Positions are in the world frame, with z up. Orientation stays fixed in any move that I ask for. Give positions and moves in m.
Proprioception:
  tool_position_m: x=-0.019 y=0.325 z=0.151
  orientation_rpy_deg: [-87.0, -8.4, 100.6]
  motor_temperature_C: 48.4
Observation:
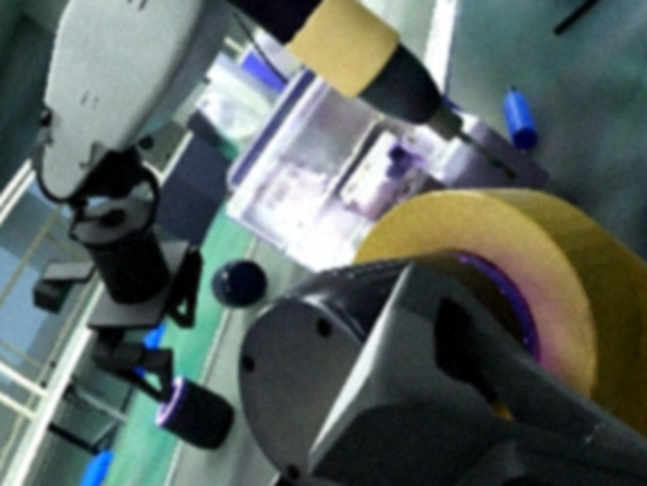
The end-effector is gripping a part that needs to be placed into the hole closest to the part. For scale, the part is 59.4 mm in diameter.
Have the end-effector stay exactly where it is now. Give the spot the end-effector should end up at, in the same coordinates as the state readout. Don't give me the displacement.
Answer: x=-0.019 y=0.325 z=0.151
